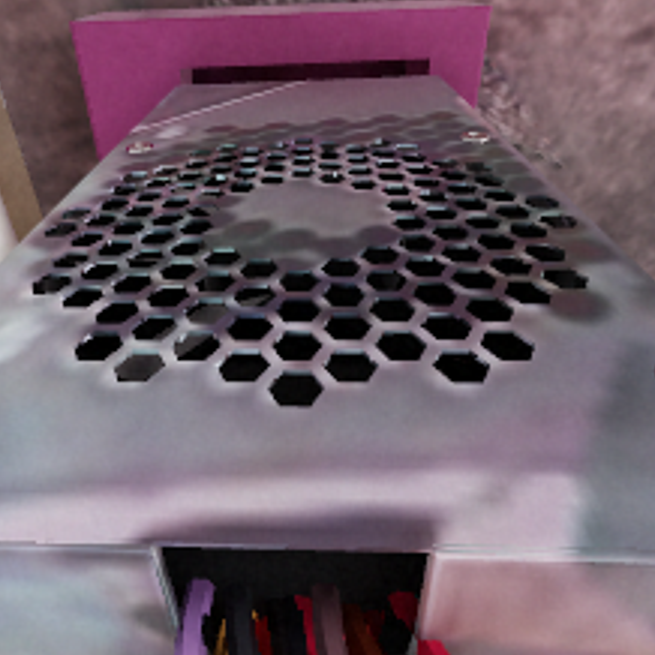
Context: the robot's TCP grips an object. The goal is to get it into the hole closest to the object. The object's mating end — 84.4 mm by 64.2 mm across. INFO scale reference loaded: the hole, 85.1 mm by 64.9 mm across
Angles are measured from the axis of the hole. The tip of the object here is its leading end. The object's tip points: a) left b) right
b

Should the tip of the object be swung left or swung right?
It should be swung left.

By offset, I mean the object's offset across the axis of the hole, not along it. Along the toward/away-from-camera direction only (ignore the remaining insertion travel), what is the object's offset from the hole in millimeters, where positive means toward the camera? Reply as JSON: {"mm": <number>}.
{"mm": -2.5}

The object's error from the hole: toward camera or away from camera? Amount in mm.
Away from camera, 2.5 mm.

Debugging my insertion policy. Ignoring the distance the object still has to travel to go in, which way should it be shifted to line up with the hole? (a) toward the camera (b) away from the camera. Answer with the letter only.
a
